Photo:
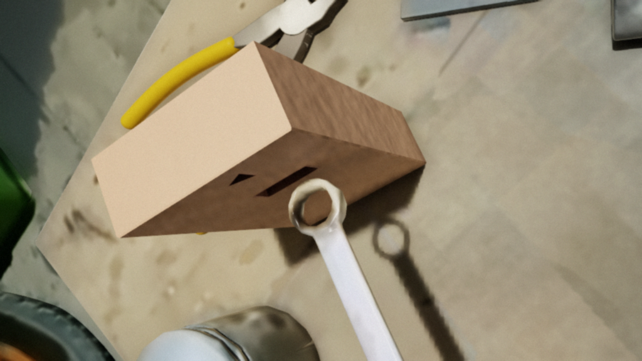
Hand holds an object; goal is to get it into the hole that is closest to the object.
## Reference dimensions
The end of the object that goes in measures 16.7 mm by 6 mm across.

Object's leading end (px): (307, 184)
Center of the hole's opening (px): (286, 182)
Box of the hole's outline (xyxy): [254, 166, 318, 196]
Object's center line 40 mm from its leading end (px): (362, 308)
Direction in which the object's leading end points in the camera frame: [-0.39, -0.84, 0.38]
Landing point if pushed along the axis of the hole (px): (302, 173)
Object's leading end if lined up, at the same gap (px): (291, 192)
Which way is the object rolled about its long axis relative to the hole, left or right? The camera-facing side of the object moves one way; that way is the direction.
Right
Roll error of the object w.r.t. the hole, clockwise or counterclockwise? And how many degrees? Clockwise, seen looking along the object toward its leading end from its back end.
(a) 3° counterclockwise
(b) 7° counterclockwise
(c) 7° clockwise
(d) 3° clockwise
c
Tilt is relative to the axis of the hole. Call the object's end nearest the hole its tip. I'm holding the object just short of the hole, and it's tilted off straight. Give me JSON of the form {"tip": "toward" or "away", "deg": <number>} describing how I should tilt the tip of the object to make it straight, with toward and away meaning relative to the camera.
{"tip": "toward", "deg": 9}
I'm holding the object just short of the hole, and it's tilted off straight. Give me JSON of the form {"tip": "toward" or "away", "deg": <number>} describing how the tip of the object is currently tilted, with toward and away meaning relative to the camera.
{"tip": "away", "deg": 9}
